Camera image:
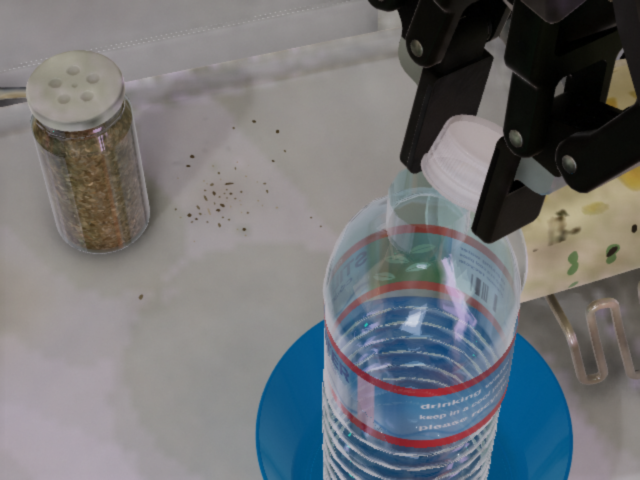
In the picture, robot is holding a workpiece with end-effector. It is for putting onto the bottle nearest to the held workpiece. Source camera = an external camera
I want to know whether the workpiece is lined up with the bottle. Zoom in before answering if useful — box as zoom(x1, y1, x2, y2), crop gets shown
zoom(350, 90, 620, 360)
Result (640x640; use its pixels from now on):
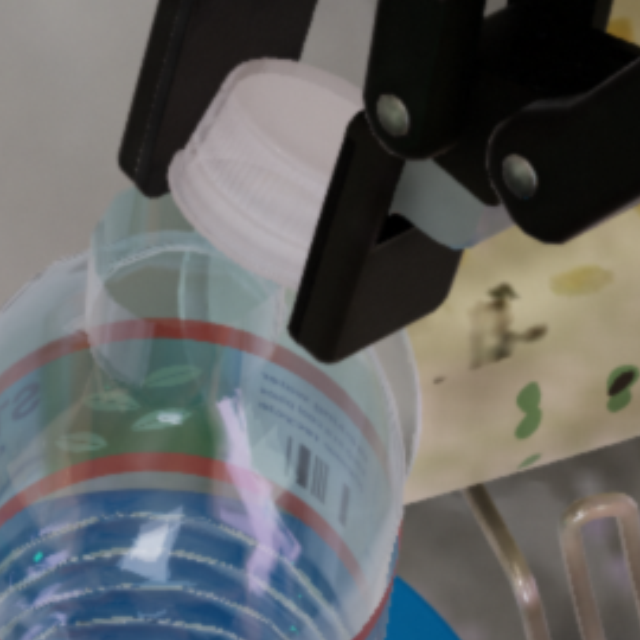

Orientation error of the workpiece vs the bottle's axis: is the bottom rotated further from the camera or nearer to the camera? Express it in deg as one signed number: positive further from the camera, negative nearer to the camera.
-23

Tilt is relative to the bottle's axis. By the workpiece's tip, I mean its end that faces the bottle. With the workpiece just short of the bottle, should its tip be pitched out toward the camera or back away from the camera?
Back away from the camera

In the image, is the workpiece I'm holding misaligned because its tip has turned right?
No

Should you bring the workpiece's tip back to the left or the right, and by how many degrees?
The right, 23°

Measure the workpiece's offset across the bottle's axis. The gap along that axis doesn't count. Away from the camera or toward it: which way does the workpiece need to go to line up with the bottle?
away

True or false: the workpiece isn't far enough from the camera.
True

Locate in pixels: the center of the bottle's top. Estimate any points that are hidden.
(188, 248)

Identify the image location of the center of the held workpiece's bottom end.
(274, 221)

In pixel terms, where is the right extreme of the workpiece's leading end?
(380, 268)

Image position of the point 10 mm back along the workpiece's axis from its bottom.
(312, 155)

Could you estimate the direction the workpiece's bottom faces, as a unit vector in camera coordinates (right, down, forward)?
[-0.40, 0.75, 0.52]

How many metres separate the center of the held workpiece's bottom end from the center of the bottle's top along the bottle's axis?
0.014 m

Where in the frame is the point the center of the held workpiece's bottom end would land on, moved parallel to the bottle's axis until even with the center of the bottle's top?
(267, 290)

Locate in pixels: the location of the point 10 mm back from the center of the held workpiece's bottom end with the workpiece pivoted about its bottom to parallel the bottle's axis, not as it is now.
(279, 169)
